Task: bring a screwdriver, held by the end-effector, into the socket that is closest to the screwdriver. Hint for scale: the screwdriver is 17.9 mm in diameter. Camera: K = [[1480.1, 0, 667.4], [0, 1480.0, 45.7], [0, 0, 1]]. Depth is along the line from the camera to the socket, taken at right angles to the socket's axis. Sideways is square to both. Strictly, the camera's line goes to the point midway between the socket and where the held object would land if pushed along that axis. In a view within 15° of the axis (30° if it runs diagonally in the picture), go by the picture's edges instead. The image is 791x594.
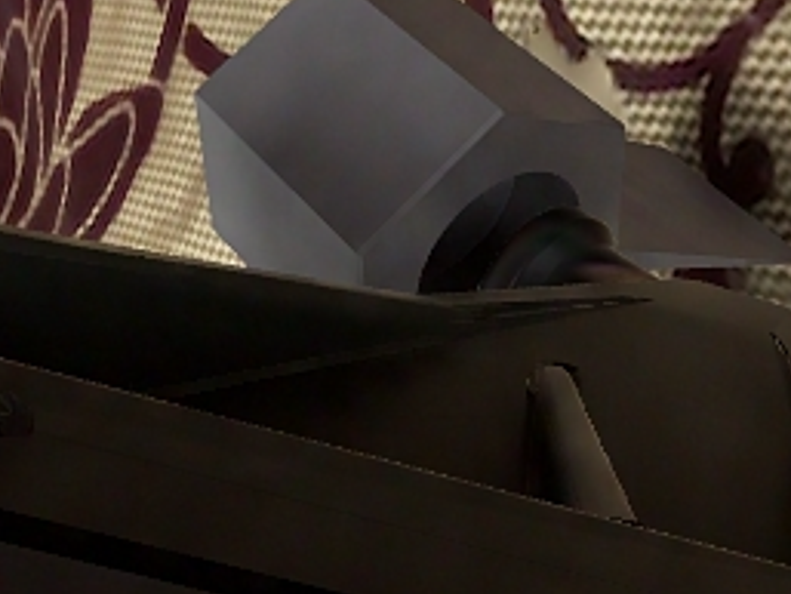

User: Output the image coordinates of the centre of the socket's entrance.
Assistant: [501, 258]
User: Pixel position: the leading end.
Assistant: [530, 278]
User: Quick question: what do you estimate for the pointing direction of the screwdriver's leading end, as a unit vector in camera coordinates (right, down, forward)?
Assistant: [-0.76, -0.40, 0.51]
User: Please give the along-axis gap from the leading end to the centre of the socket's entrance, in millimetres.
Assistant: 4.7 mm
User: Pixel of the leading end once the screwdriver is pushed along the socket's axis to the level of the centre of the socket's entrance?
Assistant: [503, 254]
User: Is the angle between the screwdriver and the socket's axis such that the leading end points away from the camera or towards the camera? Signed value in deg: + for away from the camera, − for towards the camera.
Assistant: -3
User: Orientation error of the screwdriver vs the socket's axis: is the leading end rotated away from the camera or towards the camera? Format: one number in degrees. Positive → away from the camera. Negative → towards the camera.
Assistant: -3
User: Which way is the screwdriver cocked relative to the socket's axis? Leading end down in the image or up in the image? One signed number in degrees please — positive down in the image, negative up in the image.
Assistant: +7
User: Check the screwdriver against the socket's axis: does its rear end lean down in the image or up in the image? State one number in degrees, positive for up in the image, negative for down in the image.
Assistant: +7
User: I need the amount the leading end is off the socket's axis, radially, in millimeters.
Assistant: 0.6 mm
